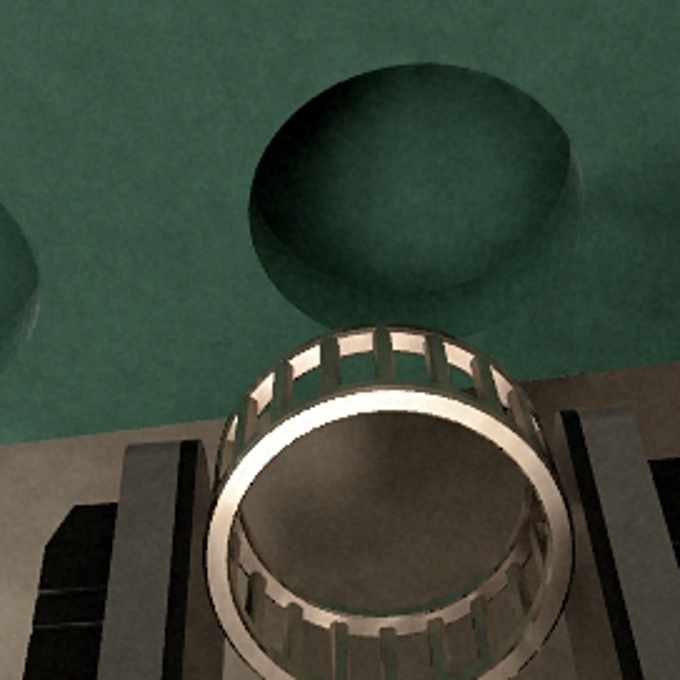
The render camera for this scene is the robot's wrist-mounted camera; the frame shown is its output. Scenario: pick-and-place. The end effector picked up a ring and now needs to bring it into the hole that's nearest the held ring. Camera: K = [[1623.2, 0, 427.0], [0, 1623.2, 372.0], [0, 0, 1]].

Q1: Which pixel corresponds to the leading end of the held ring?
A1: (383, 480)
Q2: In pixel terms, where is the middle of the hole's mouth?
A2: (417, 213)
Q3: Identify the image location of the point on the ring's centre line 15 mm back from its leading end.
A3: (389, 546)
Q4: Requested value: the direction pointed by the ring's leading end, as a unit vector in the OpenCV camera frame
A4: [-0.06, -0.34, 0.94]
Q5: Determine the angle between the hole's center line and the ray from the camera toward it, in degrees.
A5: 34 deg
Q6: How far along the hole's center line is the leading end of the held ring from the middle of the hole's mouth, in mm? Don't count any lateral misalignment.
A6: 36.0 mm
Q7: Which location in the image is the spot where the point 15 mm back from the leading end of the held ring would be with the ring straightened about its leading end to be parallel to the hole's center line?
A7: (393, 591)
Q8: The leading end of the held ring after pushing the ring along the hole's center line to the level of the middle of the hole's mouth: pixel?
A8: (364, 269)
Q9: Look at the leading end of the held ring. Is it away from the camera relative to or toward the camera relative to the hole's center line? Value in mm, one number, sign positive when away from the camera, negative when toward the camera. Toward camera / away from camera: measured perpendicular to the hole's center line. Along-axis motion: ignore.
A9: 6.9
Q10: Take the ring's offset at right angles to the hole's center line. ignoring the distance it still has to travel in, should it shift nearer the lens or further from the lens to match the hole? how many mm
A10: nearer the lens, 6.9 mm
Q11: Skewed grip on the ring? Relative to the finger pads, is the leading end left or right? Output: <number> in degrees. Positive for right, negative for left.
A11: 0
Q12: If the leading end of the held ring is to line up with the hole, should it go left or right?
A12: Right
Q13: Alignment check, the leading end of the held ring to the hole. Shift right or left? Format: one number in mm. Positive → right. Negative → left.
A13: 6.8
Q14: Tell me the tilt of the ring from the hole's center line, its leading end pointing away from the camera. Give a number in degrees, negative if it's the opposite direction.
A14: 19
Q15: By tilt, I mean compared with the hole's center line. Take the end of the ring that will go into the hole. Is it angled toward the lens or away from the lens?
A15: Away from the lens
